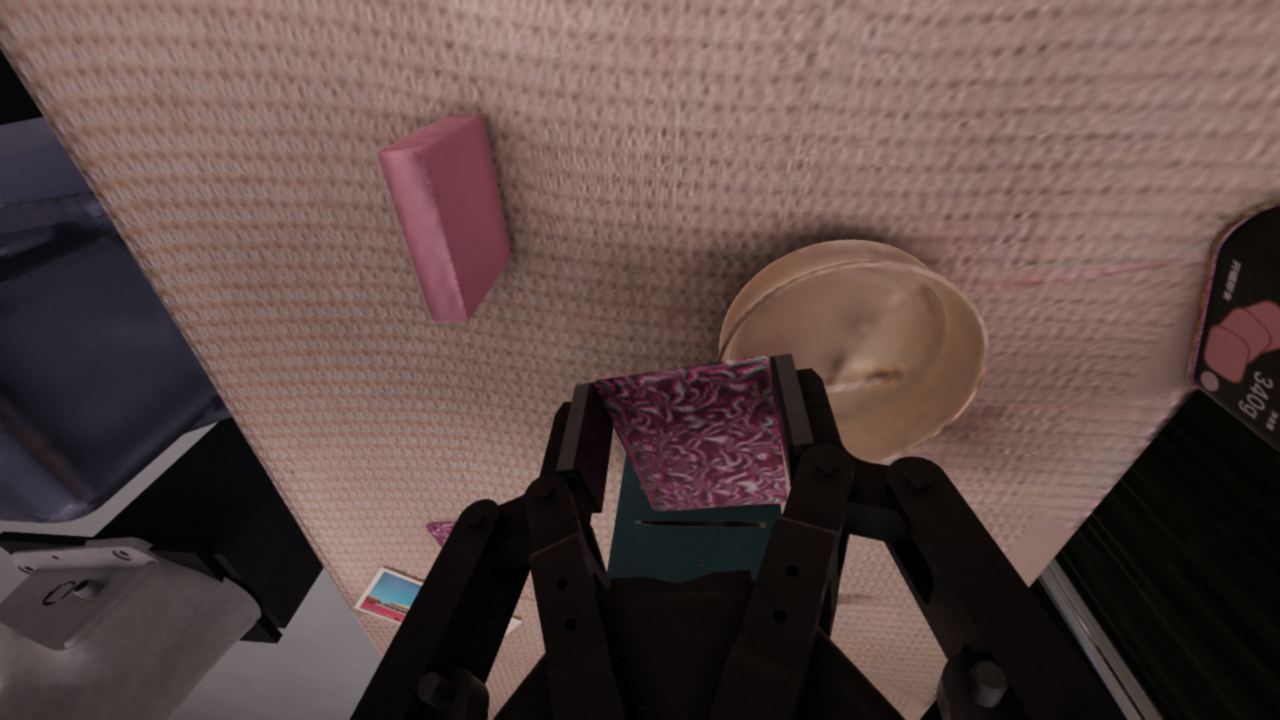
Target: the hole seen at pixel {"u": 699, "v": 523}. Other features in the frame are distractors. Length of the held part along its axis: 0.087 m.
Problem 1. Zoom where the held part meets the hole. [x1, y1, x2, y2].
[510, 270, 920, 680]
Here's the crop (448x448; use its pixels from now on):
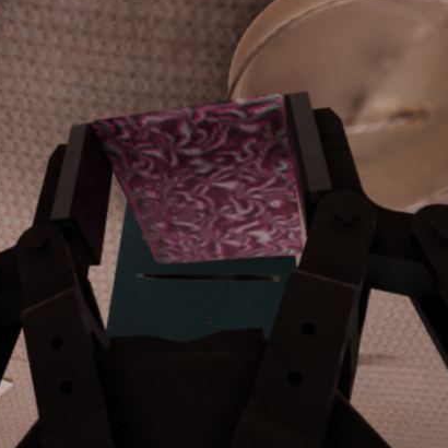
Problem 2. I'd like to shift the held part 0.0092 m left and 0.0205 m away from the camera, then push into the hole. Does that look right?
Not yet. Tilt the held part's rear end 8° right and 9° away from the camera, pivoting on its leading end. Then make that move, and guide it straight in.
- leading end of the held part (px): (228, 259)
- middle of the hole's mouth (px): (207, 276)
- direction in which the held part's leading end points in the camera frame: [0.25, 0.69, 0.68]
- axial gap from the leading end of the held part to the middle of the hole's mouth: 0.0390 m
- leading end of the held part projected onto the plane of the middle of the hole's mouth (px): (229, 316)
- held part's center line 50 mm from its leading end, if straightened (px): (226, 164)
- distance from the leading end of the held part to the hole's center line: 0.0225 m
